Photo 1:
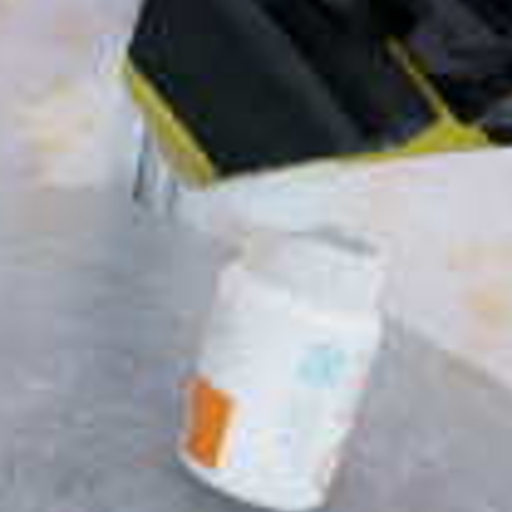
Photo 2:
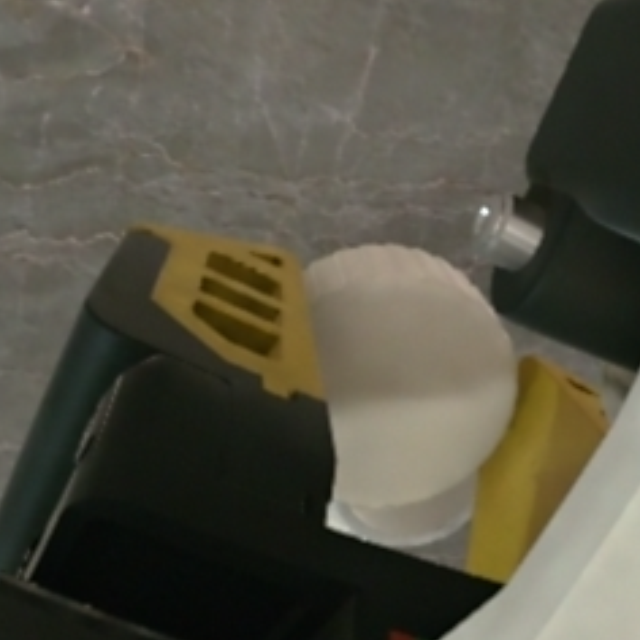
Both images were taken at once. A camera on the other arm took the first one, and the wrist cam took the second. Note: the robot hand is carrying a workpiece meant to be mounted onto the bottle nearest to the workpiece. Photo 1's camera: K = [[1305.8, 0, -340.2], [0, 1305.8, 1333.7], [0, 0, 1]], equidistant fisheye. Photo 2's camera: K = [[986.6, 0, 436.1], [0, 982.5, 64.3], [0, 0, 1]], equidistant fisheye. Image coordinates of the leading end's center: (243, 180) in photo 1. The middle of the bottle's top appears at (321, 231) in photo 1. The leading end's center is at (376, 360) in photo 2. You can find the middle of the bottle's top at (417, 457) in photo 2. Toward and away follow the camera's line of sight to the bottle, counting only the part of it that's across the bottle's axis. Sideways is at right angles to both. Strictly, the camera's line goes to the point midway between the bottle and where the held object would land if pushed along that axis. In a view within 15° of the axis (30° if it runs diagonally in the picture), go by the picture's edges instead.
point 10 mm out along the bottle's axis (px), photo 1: (330, 198)
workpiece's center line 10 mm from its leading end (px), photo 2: (386, 385)
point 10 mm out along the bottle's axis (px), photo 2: (442, 470)
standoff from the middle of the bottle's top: 8.6 mm
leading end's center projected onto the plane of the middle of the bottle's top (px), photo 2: (357, 353)
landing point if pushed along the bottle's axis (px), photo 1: (237, 209)
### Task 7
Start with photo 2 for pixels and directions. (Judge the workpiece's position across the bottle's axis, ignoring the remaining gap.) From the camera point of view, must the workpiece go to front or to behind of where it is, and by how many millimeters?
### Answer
To behind, 19.6 mm
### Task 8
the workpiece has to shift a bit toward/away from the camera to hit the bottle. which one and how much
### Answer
away, 19.6 mm
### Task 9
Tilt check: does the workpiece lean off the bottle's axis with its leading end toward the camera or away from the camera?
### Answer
away
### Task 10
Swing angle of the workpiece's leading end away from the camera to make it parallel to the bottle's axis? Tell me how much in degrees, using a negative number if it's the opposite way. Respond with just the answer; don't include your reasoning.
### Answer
-5
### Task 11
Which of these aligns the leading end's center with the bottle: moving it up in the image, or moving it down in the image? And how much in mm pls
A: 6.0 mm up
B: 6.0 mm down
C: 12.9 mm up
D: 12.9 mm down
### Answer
D
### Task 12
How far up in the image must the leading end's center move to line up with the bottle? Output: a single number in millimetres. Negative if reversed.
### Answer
-12.9
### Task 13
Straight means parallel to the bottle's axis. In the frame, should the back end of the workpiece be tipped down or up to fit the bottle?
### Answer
up
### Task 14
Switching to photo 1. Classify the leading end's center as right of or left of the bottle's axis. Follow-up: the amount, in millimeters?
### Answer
21.8 mm left
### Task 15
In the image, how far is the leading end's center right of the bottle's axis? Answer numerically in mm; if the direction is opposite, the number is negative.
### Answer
-21.8
